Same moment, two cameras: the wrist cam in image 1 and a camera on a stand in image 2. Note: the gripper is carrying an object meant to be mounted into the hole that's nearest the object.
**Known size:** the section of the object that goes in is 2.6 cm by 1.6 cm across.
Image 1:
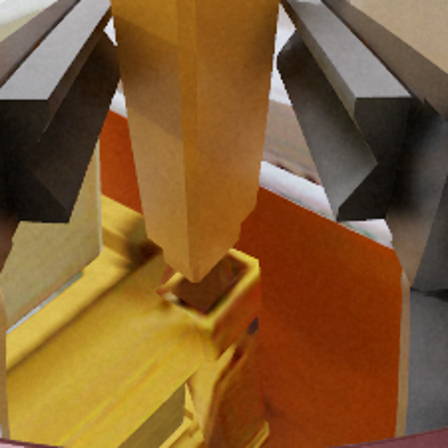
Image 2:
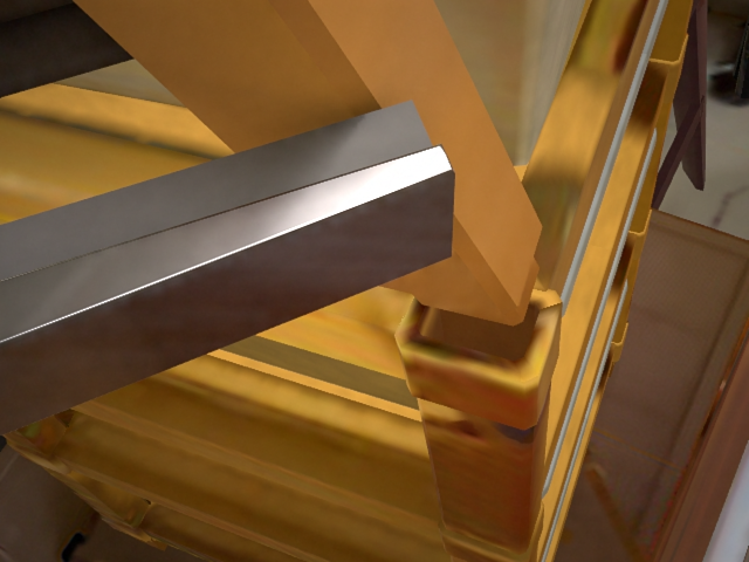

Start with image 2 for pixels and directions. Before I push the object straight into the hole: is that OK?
No. Swing the object's top 13.0 deg right and 11.3 deg away from the camera, pivoting on its leading end. Then guide it straight in.
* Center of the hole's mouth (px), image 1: (207, 278)
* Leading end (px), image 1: (202, 247)
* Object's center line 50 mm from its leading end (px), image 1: (201, 159)
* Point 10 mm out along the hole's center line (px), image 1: (204, 260)
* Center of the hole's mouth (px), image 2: (478, 318)
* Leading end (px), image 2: (477, 282)
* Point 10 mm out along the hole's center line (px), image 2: (476, 297)
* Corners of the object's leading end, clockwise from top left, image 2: (436, 240), (541, 261), (521, 328), (414, 302)
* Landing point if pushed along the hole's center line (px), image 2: (479, 318)
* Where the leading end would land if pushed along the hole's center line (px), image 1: (207, 277)
